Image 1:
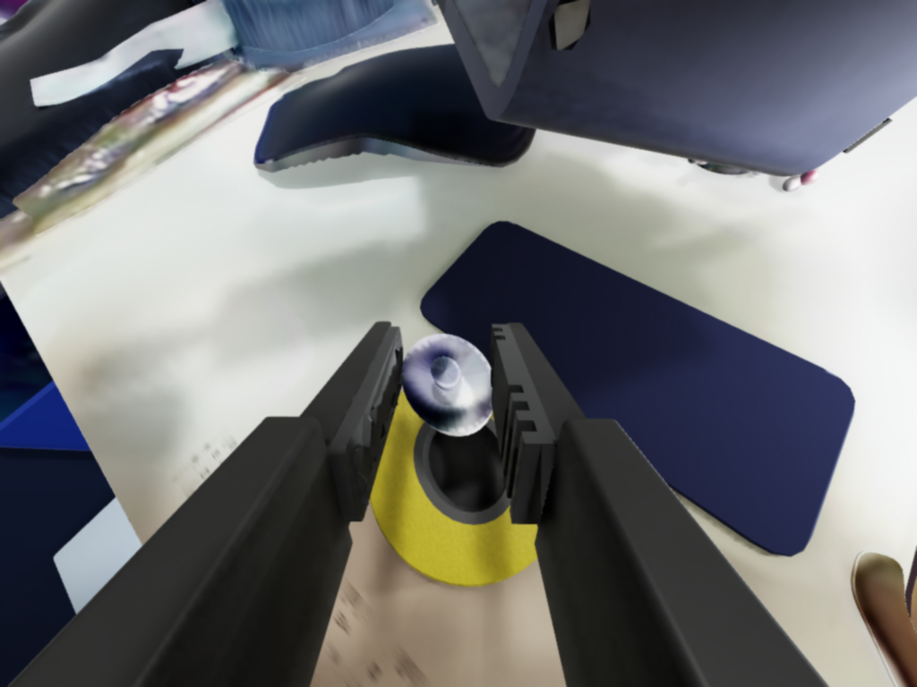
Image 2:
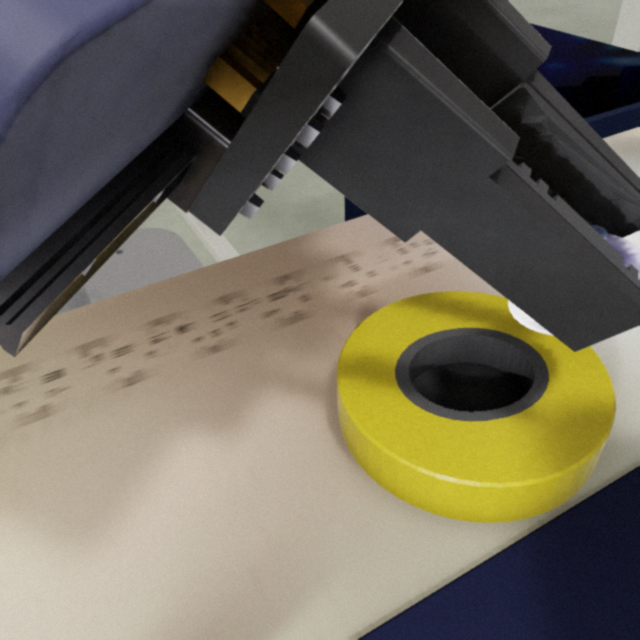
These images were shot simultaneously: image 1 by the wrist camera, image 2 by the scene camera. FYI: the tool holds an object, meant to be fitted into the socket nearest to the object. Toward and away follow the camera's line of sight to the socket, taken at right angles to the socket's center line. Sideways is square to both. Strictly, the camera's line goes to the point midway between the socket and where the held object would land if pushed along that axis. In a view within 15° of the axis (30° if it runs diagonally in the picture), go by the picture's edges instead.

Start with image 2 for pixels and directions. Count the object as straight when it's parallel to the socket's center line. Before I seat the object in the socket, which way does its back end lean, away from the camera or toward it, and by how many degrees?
Toward the camera, by 6 degrees.
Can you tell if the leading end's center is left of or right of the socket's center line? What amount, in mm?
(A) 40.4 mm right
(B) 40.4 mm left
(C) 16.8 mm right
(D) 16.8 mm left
C
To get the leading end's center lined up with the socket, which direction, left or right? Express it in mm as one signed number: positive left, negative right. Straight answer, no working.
16.8
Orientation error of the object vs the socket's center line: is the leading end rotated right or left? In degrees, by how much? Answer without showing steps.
Right, 5°
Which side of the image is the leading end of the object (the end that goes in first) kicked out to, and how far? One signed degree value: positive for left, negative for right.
-5°
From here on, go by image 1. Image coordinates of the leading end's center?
[451, 389]
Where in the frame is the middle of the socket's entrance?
[464, 460]
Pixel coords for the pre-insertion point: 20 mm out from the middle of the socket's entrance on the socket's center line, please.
[456, 458]
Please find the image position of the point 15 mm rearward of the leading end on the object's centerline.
[449, 378]
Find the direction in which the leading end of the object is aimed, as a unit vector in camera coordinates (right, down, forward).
[0.00, 0.32, 0.95]
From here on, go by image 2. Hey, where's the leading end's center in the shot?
[569, 298]
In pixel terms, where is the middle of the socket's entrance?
[471, 370]
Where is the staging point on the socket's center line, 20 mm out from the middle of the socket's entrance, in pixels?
[482, 305]
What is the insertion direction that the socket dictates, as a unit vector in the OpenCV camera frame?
[0.04, 0.77, 0.64]
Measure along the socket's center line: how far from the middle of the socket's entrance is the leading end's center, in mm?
25.7 mm
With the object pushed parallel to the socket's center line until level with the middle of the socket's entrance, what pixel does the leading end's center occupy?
[544, 385]
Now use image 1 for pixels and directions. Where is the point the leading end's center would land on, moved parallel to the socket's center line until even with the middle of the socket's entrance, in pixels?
[461, 408]
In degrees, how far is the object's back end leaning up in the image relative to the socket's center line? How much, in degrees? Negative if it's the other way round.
-5
